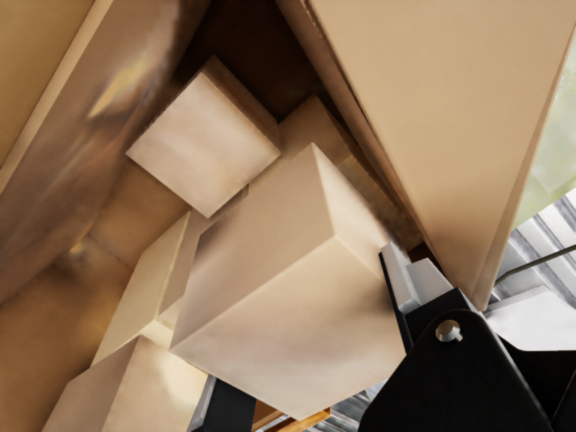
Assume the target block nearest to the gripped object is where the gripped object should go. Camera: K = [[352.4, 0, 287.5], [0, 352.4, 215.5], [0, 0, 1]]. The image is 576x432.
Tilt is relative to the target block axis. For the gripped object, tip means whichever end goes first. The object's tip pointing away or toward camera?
toward
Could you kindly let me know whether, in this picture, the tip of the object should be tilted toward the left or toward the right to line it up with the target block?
The tip should be tilted toward the left.
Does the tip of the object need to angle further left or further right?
Further left
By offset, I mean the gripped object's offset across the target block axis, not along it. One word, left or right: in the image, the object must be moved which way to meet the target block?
right
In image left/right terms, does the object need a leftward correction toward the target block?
No
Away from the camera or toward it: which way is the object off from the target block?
toward
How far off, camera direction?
8.8 mm too close to the camera.
